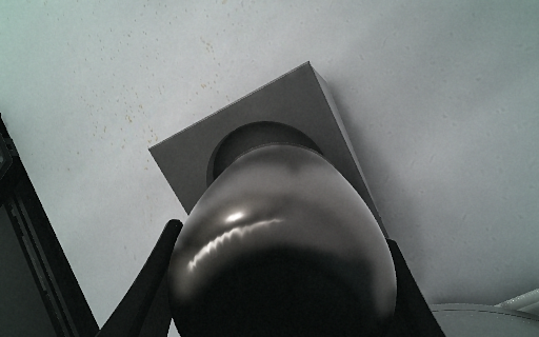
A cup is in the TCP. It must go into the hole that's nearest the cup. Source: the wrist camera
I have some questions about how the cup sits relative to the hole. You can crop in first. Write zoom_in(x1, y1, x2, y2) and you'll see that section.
zoom_in(140, 37, 440, 337)
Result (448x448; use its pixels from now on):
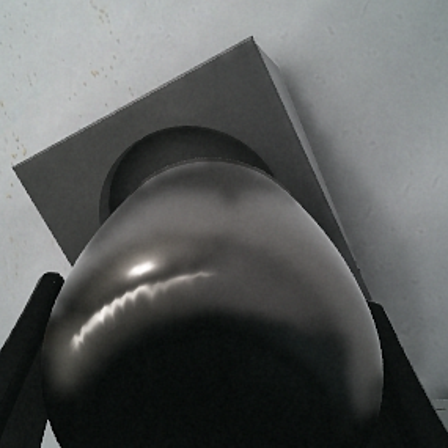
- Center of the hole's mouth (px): (189, 220)
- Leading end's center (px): (209, 255)
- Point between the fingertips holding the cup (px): (209, 299)
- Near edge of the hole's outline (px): (219, 130)
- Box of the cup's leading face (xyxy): [110, 157, 311, 341]
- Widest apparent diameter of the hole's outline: 189 px
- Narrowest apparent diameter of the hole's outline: 176 px
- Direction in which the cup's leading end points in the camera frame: [0.04, -0.30, 0.95]
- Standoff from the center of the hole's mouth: 1.94 cm
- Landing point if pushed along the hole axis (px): (214, 235)
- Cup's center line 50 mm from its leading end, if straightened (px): (188, 343)
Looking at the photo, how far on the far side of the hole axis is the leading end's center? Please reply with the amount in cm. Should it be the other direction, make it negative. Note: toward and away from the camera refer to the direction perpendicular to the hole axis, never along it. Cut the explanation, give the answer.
0.24
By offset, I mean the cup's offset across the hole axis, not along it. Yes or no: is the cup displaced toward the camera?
No
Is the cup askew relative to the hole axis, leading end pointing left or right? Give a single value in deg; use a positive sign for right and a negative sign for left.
-6
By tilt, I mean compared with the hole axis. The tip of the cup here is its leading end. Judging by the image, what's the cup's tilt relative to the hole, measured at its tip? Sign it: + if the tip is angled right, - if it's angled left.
-6°
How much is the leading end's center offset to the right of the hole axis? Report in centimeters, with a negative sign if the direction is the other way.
1.12
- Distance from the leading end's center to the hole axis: 1.14 cm
